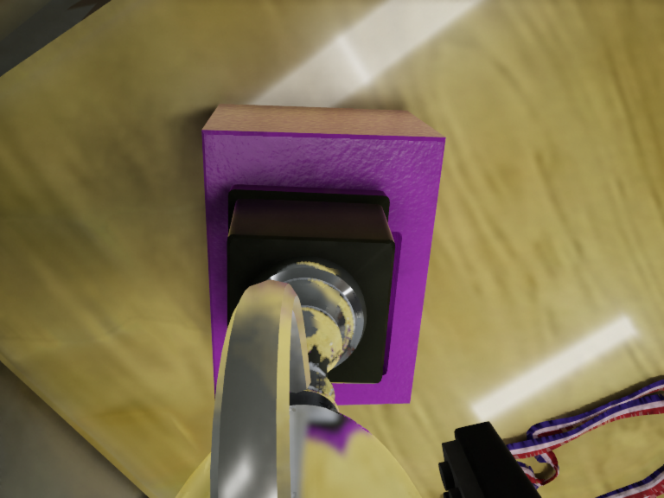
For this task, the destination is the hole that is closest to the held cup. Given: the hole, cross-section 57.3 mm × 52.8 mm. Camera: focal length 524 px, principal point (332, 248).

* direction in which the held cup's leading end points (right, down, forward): [-0.07, -0.31, 0.95]
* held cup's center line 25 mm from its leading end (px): (307, 298)
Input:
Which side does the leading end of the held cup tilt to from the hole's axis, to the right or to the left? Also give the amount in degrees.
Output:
1° right
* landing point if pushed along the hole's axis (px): (305, 260)
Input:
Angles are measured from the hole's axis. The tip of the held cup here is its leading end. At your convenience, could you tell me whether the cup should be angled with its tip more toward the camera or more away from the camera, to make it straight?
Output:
Toward
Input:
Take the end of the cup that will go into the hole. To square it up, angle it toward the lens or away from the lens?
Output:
Toward the lens
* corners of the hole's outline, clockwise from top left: (239, 229), (402, 231), (386, 375), (242, 378)
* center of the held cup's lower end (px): (305, 267)
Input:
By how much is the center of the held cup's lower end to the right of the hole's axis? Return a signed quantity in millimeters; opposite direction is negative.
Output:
-2.4
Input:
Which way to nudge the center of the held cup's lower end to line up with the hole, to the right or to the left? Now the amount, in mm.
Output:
2.4 mm right
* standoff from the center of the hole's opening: 5.4 mm
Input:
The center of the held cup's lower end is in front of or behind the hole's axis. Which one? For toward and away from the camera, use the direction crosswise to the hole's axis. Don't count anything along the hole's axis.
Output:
in front
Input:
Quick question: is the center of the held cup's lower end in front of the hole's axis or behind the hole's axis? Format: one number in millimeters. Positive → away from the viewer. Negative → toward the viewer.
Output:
-18.9
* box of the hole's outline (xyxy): [239, 229, 402, 378]
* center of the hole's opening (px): (318, 308)
